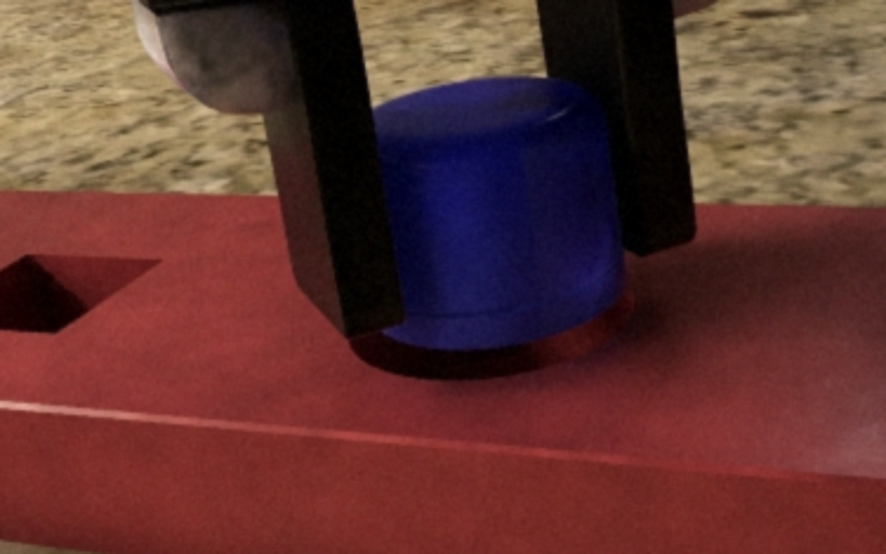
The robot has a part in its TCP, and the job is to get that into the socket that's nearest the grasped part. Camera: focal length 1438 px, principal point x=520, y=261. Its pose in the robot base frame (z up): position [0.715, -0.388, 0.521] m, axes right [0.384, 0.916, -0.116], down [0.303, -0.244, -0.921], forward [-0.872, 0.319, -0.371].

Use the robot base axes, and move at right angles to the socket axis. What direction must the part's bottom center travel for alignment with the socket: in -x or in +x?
-x
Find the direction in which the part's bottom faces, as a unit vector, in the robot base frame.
[0.01, 0.01, -1.00]
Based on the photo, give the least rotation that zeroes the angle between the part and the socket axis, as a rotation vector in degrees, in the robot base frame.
[-1, 1, 0]
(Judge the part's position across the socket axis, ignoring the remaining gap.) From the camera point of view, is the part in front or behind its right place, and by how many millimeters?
In front, 1.3 mm
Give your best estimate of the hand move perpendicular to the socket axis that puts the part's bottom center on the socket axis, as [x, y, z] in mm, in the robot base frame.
[-1.6, -0.8, 0.0]
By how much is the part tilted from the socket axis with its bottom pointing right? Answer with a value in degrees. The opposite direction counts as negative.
1
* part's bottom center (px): x=498, y=294
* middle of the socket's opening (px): x=490, y=314
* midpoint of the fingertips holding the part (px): x=495, y=264
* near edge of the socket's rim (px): x=498, y=377
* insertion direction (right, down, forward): [0.12, 0.92, 0.37]
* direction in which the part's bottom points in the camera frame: [0.13, 0.92, 0.37]
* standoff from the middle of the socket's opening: 3.0 mm
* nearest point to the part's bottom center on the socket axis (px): x=487, y=291
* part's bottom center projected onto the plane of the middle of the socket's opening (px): x=501, y=316
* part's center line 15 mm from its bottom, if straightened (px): x=482, y=175
